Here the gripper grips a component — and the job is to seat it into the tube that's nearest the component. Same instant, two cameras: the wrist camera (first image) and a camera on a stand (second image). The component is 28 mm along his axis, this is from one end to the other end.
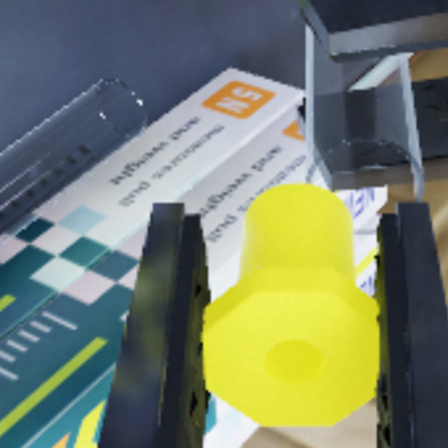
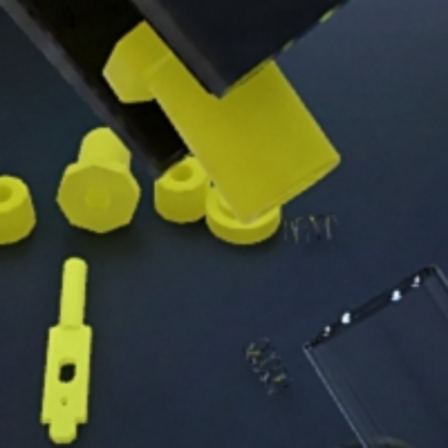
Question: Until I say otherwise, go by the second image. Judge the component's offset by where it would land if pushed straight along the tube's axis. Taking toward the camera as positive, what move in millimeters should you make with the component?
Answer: 11.4 mm
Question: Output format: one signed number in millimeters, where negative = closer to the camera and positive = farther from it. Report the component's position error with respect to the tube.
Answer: 11.4
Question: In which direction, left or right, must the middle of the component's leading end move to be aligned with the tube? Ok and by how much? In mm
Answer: 0.5 mm right
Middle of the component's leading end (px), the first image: (298, 225)
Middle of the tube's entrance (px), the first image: (364, 188)
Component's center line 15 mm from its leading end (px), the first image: (296, 293)
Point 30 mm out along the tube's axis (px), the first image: (372, 311)
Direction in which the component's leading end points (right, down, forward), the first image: [0.02, -0.55, 0.83]
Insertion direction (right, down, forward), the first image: [0.02, -0.53, 0.84]
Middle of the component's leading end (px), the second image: (292, 193)
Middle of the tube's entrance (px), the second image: (368, 304)
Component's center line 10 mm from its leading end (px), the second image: (250, 132)
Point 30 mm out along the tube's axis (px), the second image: (233, 96)
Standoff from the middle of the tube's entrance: 16.7 mm
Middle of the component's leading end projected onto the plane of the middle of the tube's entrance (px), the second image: (363, 303)
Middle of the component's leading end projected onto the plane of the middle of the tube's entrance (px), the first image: (299, 162)
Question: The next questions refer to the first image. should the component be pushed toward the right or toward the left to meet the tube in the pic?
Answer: toward the right
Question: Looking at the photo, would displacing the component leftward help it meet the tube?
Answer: No
